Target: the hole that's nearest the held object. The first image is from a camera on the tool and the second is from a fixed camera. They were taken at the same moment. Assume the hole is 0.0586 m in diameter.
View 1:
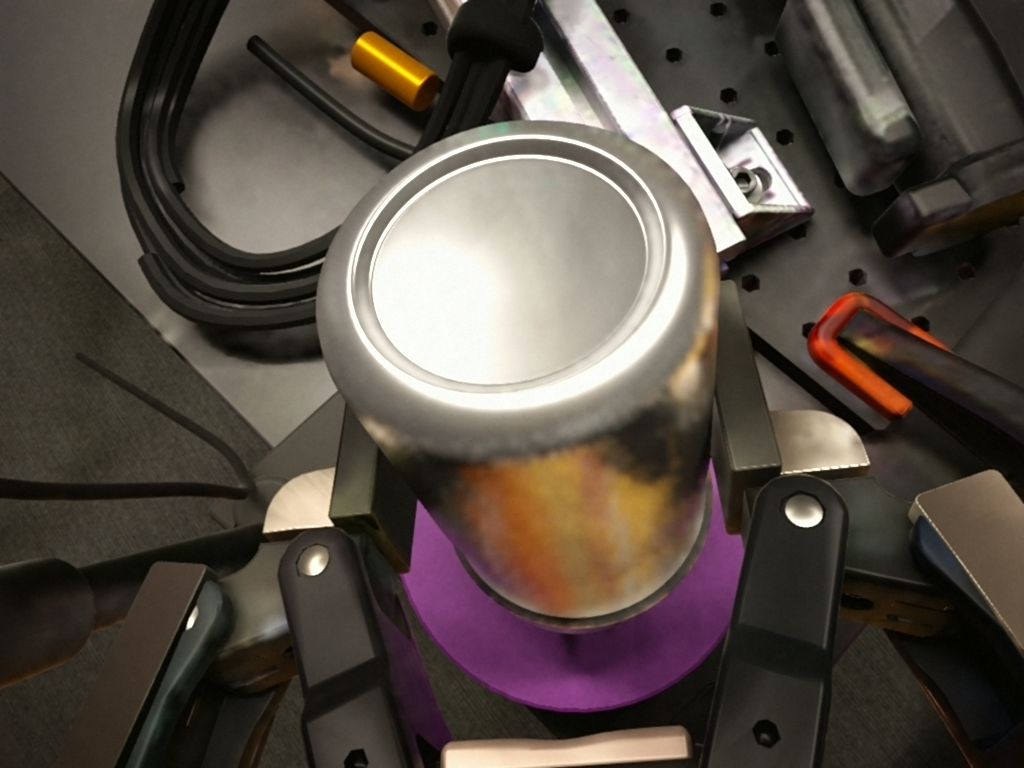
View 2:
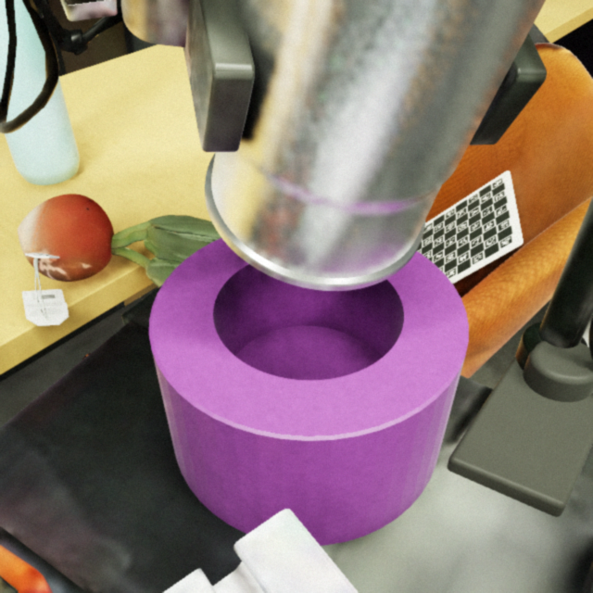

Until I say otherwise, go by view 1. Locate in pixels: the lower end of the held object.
(575, 492)

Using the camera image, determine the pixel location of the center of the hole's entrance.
(573, 519)

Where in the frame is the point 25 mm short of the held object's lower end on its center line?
(561, 445)

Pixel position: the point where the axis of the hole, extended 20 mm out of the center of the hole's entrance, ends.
(576, 515)

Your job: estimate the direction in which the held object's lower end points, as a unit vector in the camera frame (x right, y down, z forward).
[0.18, 0.47, 0.86]

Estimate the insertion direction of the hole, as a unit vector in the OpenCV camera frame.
[0.04, 0.22, 0.98]

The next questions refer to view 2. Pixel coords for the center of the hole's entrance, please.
(308, 307)

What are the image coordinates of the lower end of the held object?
(316, 198)

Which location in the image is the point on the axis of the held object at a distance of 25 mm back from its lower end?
(340, 122)

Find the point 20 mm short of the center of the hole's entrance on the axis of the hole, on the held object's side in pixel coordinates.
(309, 256)

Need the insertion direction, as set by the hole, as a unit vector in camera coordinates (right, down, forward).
[0.00, 0.75, 0.66]

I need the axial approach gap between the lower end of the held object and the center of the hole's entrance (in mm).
42

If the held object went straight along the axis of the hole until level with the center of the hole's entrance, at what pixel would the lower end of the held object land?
(313, 316)

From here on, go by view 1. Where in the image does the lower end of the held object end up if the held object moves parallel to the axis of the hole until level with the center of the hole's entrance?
(570, 504)

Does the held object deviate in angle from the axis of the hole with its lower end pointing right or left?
Right

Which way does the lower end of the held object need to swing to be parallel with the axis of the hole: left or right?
Left

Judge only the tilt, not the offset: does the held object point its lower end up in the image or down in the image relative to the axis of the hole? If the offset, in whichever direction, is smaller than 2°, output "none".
Down

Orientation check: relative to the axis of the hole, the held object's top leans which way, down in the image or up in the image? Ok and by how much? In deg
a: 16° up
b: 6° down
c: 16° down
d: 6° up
a

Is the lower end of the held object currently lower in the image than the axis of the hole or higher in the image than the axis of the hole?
Higher

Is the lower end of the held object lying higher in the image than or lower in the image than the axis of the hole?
Higher

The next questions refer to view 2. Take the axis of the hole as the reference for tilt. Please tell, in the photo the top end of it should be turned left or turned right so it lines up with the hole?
left

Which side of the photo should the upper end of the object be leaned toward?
The left.

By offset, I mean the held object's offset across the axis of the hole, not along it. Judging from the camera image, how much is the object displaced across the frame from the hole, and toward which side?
2 mm toward the right

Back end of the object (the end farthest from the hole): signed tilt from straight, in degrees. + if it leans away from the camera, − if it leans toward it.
-14°

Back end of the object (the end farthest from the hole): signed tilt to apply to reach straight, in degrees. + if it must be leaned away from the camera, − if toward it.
14°
